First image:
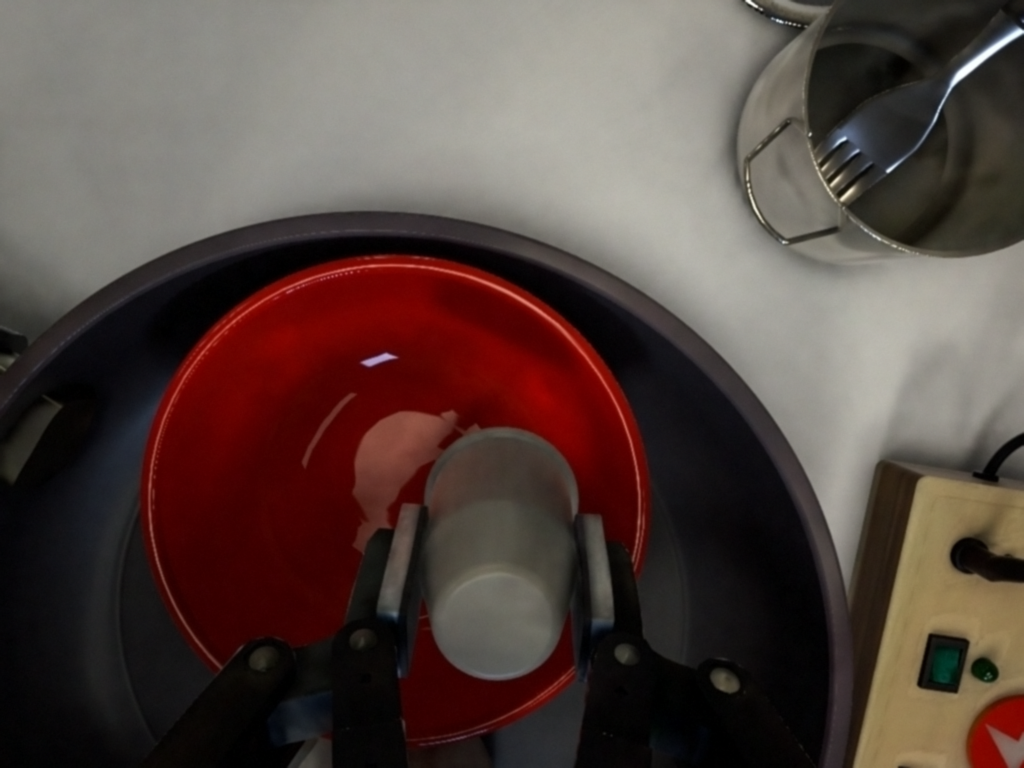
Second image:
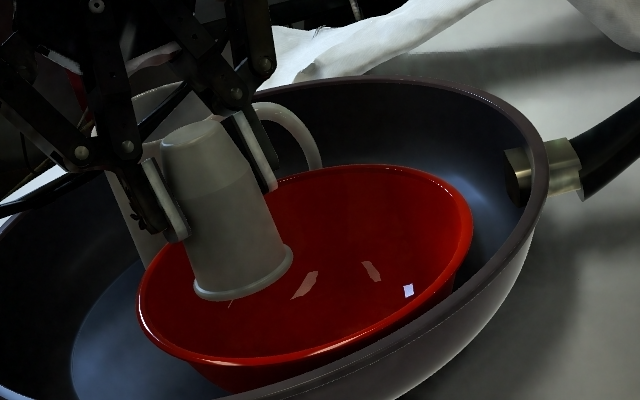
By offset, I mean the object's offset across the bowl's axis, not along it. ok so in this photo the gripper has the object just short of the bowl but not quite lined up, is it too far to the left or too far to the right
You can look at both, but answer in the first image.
too far to the right
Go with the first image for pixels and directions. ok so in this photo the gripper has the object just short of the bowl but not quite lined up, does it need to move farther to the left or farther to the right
farther to the left
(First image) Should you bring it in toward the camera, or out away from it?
Out away from it
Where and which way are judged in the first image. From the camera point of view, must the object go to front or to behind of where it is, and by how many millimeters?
To behind, 14.8 mm
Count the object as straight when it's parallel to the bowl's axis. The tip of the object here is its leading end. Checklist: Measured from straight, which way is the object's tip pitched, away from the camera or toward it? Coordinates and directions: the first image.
The tip is pitched 7° toward the camera.
